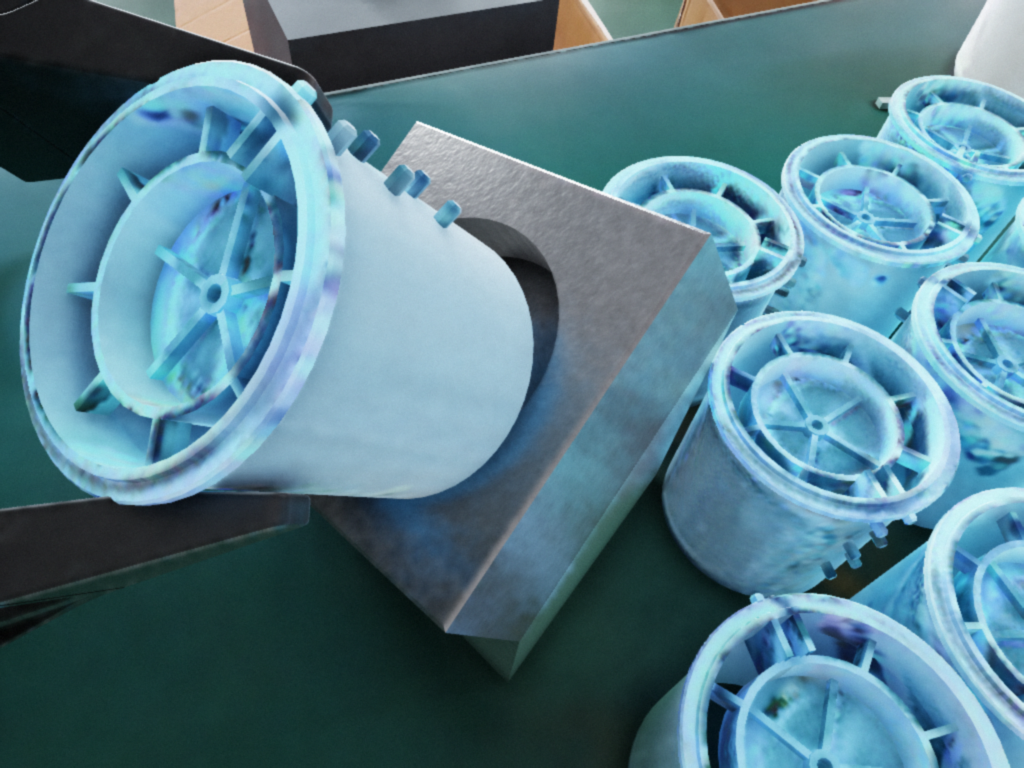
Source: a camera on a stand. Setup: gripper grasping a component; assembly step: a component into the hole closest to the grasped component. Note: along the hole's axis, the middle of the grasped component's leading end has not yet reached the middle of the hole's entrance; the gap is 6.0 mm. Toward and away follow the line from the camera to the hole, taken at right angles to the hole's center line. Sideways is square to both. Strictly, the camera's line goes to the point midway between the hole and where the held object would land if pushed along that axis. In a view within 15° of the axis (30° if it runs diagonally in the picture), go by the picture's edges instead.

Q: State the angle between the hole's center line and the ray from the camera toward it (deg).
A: 40°
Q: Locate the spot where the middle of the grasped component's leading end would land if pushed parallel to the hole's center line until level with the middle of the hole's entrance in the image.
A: (427, 372)
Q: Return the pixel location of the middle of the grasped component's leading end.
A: (411, 361)
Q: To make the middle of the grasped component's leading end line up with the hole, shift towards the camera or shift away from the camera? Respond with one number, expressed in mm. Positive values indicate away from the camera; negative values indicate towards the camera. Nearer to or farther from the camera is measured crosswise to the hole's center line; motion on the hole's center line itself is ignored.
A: +4.8
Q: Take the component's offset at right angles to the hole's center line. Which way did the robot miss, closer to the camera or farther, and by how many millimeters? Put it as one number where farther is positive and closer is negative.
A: -4.8 mm
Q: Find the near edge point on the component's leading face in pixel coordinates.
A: (509, 434)
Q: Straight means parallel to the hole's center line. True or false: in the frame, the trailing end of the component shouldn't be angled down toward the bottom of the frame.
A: True
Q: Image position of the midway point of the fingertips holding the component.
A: (314, 289)
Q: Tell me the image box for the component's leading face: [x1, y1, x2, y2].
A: [307, 230, 534, 498]
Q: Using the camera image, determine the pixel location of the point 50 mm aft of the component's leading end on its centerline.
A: (182, 282)
